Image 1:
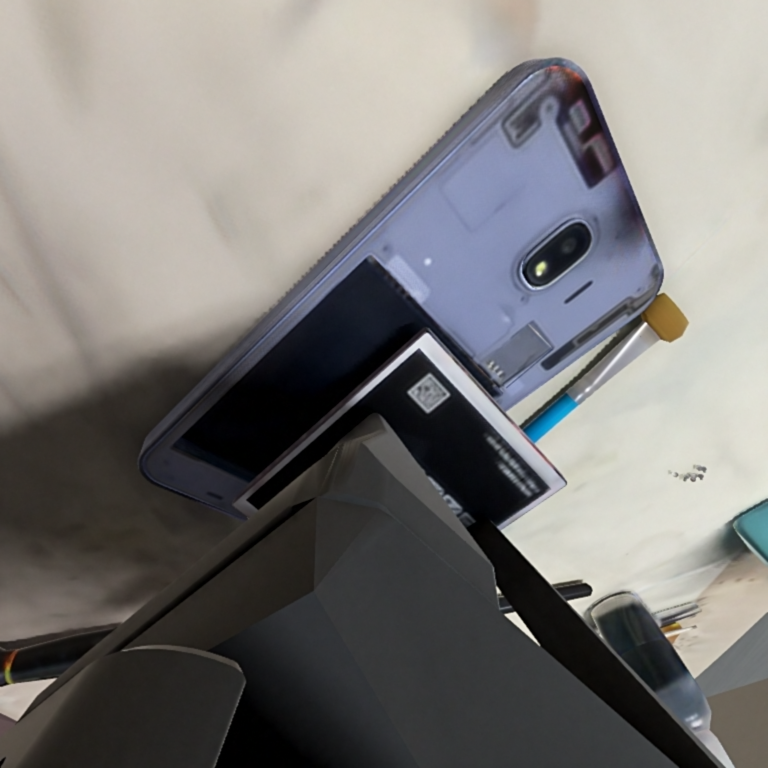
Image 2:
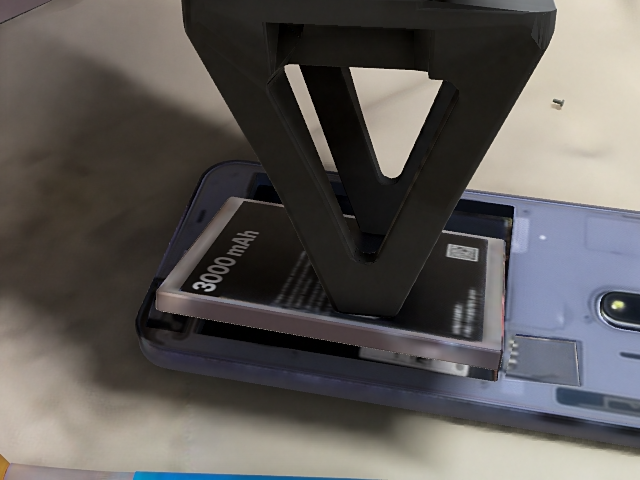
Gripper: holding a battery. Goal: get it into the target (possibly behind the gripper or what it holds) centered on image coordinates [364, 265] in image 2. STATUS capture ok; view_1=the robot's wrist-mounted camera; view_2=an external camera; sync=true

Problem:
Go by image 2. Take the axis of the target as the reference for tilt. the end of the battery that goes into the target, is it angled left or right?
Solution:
left

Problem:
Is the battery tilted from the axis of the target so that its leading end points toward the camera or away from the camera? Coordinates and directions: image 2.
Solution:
toward

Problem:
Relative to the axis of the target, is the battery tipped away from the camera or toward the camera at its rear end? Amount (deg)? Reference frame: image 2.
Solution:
21° away

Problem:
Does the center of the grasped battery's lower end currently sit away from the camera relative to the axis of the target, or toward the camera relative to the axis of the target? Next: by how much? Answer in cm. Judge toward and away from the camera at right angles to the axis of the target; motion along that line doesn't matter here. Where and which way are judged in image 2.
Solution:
1.97 cm toward

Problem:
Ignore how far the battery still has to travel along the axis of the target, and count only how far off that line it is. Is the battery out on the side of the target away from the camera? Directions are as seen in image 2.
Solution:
No

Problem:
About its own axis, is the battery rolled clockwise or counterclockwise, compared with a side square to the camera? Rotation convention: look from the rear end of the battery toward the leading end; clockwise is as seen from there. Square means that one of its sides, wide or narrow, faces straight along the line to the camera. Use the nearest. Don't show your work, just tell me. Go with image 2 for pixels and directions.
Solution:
clockwise

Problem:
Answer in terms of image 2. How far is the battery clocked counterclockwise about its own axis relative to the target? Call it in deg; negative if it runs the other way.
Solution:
+1
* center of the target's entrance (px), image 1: (347, 418)
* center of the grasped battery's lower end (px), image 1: (396, 485)
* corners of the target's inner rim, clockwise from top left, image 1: (169, 446), (370, 251), (505, 393), (333, 522)
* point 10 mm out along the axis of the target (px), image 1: (352, 441)
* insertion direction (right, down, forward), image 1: [-0.20, -0.59, 0.78]
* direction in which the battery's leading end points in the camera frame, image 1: [0.02, -0.34, 0.94]
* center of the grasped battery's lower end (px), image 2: (345, 280)
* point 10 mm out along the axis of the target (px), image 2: (365, 240)
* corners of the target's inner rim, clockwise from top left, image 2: (257, 171), (515, 205), (498, 383), (192, 333)
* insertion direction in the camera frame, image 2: [0.01, 0.71, 0.71]
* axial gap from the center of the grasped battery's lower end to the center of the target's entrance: 1.51 cm
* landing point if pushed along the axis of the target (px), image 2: (344, 318)
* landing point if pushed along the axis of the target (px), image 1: (385, 449)
